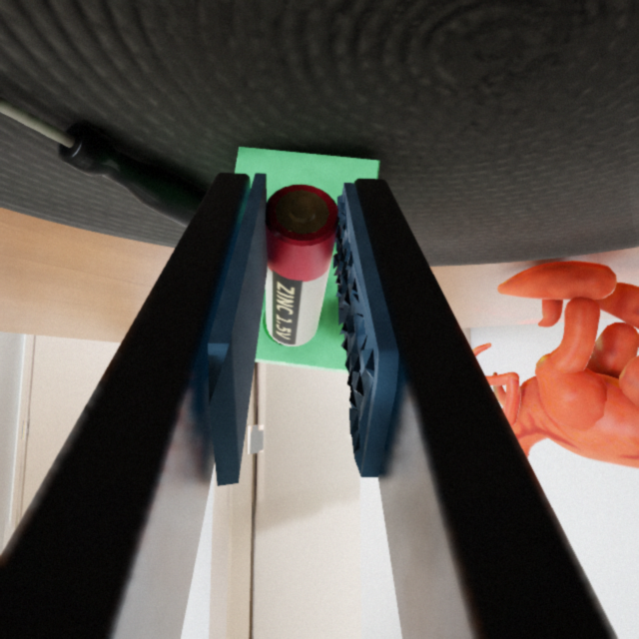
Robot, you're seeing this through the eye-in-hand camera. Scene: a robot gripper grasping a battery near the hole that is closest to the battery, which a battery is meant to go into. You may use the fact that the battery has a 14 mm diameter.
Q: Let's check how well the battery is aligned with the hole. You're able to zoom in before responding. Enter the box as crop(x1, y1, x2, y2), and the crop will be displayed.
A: crop(170, 230, 370, 430)
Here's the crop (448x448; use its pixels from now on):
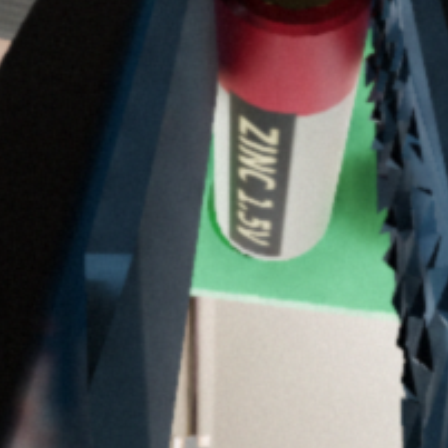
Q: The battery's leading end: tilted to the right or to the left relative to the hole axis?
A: left
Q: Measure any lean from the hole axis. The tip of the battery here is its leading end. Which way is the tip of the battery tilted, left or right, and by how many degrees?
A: Left, 8 degrees
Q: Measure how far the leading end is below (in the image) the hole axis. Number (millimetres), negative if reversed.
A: +2
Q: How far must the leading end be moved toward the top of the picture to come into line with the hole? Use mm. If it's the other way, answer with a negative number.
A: +2
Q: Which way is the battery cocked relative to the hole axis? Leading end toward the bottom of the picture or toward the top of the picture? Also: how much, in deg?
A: down, 17 degrees
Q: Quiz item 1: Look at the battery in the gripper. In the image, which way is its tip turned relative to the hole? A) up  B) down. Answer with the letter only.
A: B
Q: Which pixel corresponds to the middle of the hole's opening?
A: (262, 203)
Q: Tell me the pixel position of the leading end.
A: (273, 211)
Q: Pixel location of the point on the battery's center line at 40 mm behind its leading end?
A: (289, 25)
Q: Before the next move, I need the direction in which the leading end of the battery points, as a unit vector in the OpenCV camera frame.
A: [-0.09, 0.43, 0.90]
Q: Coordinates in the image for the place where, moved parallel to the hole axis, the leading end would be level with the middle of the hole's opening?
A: (281, 221)
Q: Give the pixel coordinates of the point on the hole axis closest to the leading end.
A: (252, 191)
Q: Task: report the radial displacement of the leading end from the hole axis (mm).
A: 4 mm
